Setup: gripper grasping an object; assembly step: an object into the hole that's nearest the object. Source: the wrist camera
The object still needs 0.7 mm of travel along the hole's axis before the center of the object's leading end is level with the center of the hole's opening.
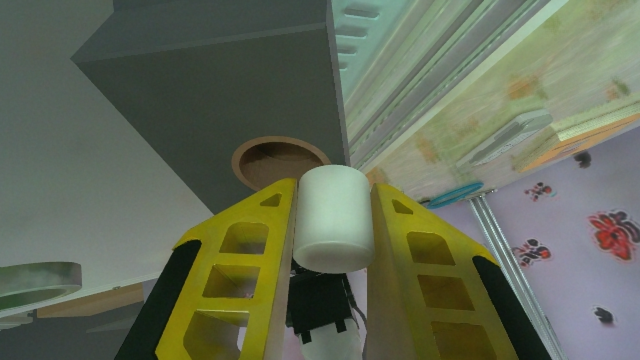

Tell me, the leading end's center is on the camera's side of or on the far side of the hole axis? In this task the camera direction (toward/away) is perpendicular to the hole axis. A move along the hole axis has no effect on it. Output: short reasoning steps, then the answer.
Leading end at [333, 187], hole at [282, 171]
Gap along the axis ≈ 0.7 mm
Pushed straight in, it lands at [333, 185]
Its miss has a component of 10.2 px away from the camera
Scale that way ≈ 1.75 px/mm
Offset = 10.2 / 1.75 = 5.8 mm
Final answer: far side
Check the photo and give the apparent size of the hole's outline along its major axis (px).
87 px
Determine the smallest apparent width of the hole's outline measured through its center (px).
52 px
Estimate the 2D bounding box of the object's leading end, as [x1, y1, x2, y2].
[298, 164, 369, 205]
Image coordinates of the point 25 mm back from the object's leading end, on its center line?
[333, 257]
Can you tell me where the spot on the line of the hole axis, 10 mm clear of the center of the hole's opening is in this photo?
[279, 197]
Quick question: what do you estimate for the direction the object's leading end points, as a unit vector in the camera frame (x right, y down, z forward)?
[0.03, -0.81, 0.59]
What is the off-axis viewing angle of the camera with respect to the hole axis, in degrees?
53°
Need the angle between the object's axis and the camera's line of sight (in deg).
55°
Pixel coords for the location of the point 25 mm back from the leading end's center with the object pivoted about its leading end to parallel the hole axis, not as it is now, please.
[332, 257]
